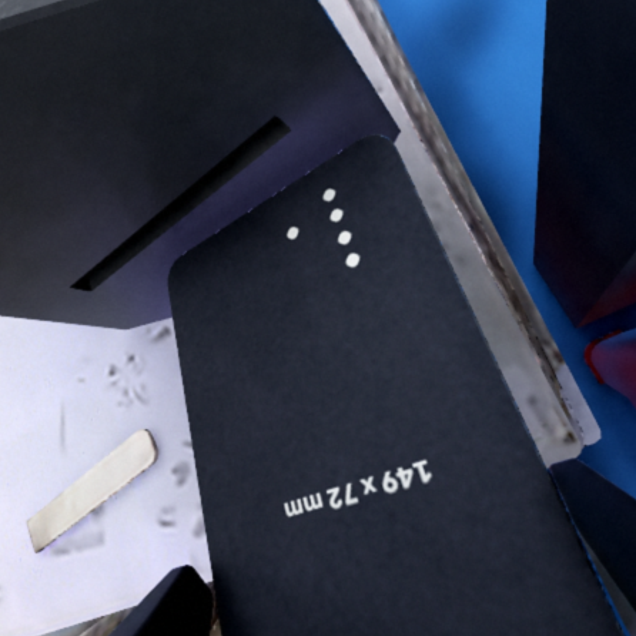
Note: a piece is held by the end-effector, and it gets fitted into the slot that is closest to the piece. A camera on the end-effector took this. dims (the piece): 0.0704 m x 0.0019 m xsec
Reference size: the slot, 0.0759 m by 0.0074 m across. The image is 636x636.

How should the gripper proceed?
Tilt the piece's back end 8° right and 5° to the far side, pivoting on its leading end. Move the piece 23 mm left. Then guide it straight in.
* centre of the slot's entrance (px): (170, 216)
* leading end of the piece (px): (262, 204)
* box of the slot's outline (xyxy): [68, 114, 292, 291]
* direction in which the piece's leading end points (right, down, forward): [-0.24, -0.87, 0.43]
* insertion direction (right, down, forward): [-0.37, -0.86, 0.34]
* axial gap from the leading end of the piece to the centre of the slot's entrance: 7 mm
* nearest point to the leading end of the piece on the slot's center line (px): (177, 238)
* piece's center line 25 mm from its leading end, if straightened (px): (299, 286)
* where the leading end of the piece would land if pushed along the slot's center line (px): (253, 183)
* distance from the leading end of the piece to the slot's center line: 23 mm
